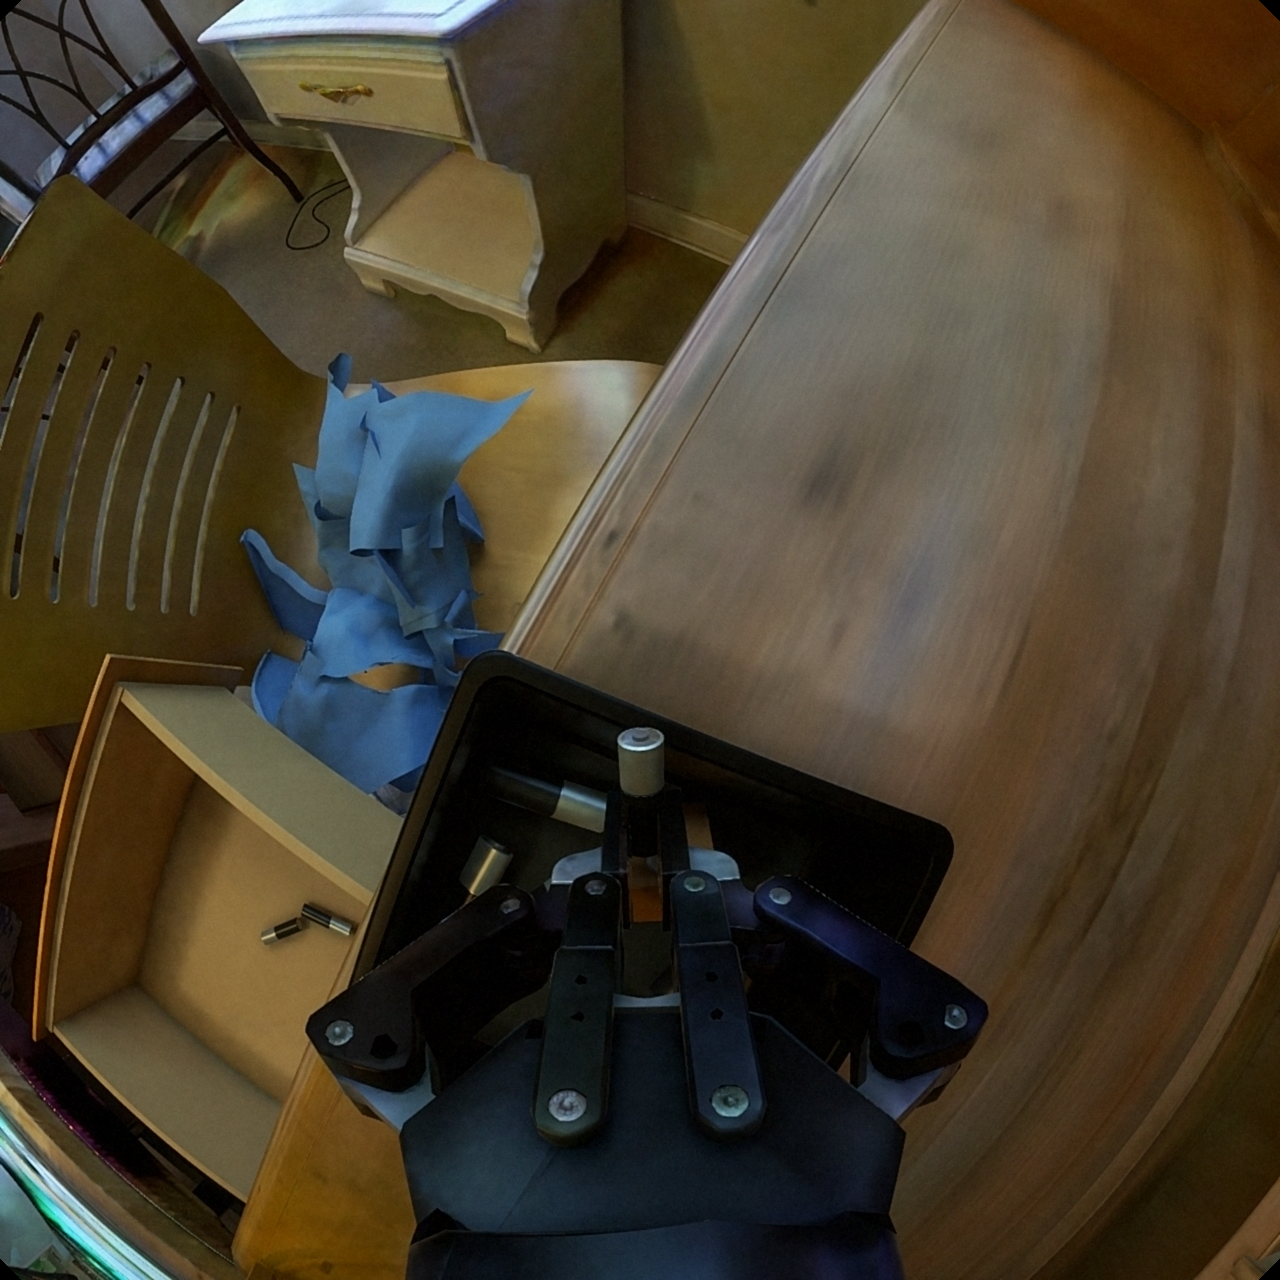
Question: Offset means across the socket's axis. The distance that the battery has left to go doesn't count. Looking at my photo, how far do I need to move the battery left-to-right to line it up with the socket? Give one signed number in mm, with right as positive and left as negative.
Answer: +8.3 mm

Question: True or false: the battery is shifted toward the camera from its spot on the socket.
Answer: True

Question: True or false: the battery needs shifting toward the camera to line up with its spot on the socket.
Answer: False
